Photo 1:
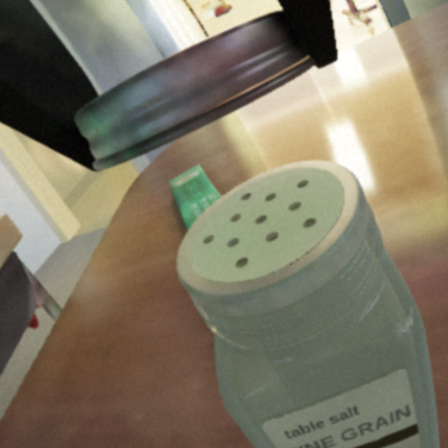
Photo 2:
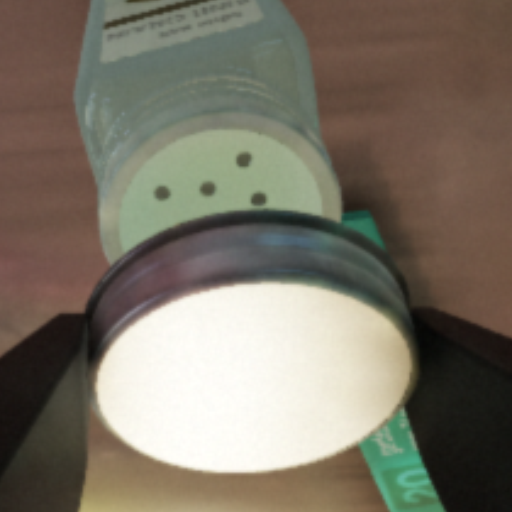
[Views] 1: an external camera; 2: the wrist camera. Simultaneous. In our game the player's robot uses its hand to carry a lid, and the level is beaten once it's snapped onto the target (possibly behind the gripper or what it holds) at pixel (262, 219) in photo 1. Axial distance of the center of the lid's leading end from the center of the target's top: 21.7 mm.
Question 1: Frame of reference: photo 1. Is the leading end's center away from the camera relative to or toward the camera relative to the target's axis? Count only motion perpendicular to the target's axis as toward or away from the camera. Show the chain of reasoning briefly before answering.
Photo 1: leading end at [206, 114], target at [262, 219]
Photo 2: leading end at [242, 328], target at [221, 225]
Let g be the gap along the axis, d the offset away from photo 1's camera, and s the offset to the right in photo 1
s ≈ 0.5 mm
In photo 1 it looks 20.9 mm out along the axis: 0.87 g + 0.5 d = 20.9
In photo 2 it looks 14.7 mm out along the axis: 0.51 g + 0.85 d + 0.11 s = 14.7
Solving: g = 21.6 mm, d = 4.3 mm
So: Away

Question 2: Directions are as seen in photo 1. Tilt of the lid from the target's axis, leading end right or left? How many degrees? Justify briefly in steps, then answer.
Leading end at [206, 114]
10 mm back along its center line: [181, 64]
If it were straight, that would be at [177, 66]
The difference has a component of 4.6 px right
At about 5.6 px/mm, that's 4.6 / 5.6 = 0.8 mm
Its rear end leans asin(0.8 / 10) = 5° that way, so its leading end points left
So: Left, 5 degrees

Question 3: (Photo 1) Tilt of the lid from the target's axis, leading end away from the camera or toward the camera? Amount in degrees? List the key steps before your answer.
If it were straight, the lid would be seen about 75° from end-on
It's seen about 86° from end-on
Its rear end leans 86 - 75 = 11° away from the camera, so its leading end points toward the camera
So: Toward, 11 degrees

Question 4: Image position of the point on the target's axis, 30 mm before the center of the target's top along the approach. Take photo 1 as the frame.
[182, 80]

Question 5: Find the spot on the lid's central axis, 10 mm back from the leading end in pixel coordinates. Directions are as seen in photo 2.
[250, 387]

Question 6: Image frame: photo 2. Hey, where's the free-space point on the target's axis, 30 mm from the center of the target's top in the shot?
[245, 342]

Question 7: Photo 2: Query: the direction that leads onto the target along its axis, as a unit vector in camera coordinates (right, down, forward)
[0.01, -0.54, 0.84]

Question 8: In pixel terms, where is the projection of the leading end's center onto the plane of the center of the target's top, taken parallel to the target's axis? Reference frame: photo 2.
[226, 247]

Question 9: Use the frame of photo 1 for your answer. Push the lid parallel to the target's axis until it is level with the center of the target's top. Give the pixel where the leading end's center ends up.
[259, 208]

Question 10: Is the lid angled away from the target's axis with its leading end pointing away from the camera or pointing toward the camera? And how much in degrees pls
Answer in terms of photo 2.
Toward, 12 degrees

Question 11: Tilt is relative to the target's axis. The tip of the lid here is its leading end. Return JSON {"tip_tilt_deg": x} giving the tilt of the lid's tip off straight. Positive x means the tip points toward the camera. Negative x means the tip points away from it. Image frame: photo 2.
{"tip_tilt_deg": 12}

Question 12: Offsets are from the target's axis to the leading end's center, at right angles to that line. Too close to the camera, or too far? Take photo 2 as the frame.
Too far.
